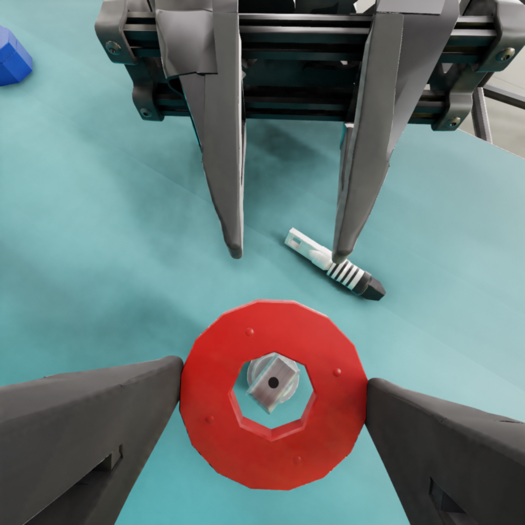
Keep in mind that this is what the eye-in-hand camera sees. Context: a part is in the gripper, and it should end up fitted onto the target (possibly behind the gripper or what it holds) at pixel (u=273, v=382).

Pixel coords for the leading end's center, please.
[272, 387]
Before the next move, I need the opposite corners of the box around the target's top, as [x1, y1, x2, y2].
[247, 354, 298, 412]
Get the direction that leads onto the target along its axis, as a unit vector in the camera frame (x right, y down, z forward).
[0.03, 0.32, 0.95]
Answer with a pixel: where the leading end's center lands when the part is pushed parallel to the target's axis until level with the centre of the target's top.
[272, 383]
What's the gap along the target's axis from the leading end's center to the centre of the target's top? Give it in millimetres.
Unclear when looking along the axis: probably 8 to 19 mm. A side view would help.
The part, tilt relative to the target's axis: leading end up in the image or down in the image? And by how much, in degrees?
Up, 18°
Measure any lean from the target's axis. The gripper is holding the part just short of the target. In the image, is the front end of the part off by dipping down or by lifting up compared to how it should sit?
up
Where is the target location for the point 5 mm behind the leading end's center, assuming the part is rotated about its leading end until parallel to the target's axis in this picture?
[272, 389]
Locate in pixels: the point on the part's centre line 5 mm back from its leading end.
[273, 396]
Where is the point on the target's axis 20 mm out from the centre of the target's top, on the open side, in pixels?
[274, 389]
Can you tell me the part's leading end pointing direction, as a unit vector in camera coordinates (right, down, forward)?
[0.01, 0.01, 1.00]
